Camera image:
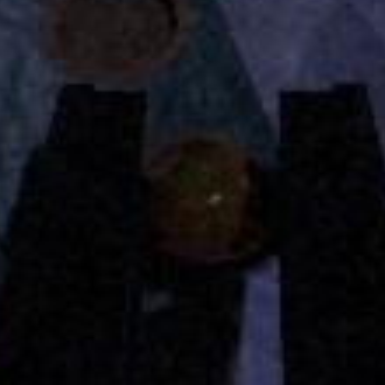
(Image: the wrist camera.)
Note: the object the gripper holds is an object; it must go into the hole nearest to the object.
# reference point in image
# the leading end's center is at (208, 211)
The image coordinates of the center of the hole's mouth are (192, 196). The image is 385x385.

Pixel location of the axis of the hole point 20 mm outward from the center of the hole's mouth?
(226, 186)
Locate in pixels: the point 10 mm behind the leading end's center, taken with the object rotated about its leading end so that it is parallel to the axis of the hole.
(227, 206)
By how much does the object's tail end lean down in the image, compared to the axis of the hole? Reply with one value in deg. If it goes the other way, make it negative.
-13
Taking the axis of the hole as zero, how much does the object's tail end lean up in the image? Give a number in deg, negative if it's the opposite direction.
13
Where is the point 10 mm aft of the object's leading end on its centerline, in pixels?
(225, 190)
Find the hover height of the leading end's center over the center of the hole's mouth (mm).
25.6 mm
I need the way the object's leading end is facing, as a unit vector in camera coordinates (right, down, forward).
[-0.18, 0.36, 0.91]
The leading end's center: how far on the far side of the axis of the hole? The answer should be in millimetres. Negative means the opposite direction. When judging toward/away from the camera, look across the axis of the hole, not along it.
-5.5
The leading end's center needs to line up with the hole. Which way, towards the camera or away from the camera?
away
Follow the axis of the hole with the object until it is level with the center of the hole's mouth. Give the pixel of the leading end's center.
(167, 221)
